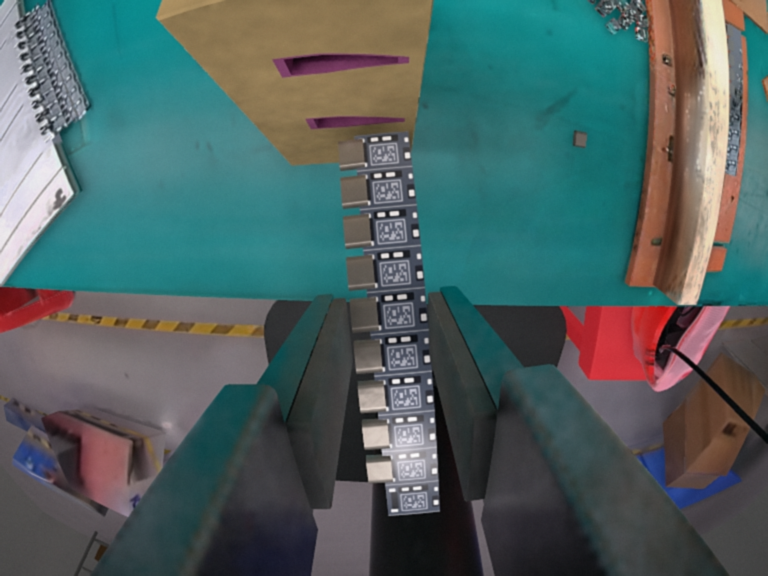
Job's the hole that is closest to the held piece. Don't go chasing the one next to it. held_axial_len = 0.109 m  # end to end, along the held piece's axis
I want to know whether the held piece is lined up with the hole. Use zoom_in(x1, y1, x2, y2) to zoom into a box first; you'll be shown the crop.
zoom_in(220, 90, 550, 420)
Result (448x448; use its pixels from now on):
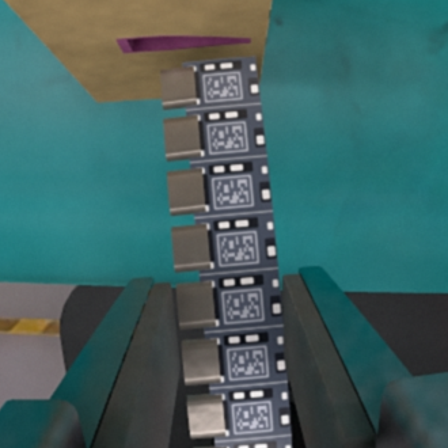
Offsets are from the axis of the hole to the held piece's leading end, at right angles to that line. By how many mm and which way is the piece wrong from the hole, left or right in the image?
5 mm right
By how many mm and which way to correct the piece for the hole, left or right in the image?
5 mm left
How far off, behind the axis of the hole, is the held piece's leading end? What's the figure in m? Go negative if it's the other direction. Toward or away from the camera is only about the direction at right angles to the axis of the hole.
-0.001
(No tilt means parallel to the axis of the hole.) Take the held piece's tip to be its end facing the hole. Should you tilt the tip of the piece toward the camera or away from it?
toward
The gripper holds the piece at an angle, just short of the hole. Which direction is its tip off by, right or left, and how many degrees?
Left, 5 degrees
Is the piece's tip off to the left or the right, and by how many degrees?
The left, 5°
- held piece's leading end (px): [207, 60]
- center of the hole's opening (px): [184, 42]
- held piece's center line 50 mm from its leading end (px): [233, 306]
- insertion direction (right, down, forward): [-0.01, -1.00, -0.03]
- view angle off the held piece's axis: 64 deg
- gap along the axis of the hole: 0.005 m
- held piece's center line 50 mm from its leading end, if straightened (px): [210, 306]
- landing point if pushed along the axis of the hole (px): [207, 41]
